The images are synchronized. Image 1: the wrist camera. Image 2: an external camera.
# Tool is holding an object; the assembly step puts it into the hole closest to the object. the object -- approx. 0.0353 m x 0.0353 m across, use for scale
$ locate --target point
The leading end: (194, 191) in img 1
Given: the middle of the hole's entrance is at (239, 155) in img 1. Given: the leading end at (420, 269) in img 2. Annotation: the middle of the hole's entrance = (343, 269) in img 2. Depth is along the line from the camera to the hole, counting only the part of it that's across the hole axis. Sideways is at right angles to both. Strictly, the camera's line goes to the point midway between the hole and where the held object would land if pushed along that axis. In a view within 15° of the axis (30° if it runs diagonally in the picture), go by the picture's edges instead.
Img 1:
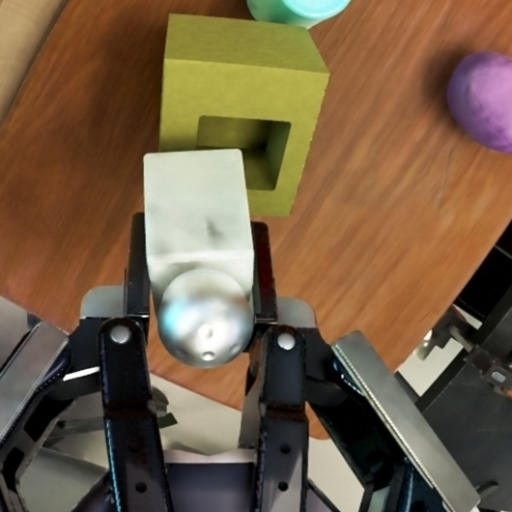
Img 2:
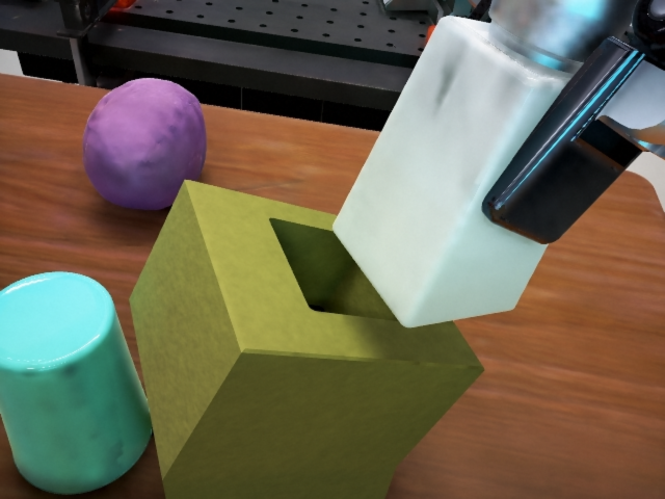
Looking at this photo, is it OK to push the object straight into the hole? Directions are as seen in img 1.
Not yet. Tilt the object's rear end 2° to the left and 11° further from the camera, pivoting on its leading end. Roll it 7° clockwise, as seen from its rear end. Shift the object 18.7 mm to the right and 1.7 mm nearer to the camera. Then slide it straight in.

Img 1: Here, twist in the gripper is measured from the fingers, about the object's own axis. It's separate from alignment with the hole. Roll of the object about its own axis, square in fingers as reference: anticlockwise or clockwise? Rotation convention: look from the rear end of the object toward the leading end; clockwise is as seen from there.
Anticlockwise
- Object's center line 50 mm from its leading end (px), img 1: (201, 279)
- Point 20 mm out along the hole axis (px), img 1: (244, 188)
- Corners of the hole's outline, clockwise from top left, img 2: (267, 216), (368, 238), (420, 324), (310, 310)
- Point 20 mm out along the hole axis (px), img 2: (380, 213)
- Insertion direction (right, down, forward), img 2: [-0.48, 0.74, 0.47]
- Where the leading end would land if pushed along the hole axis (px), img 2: (383, 319)
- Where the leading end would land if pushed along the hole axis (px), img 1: (193, 162)
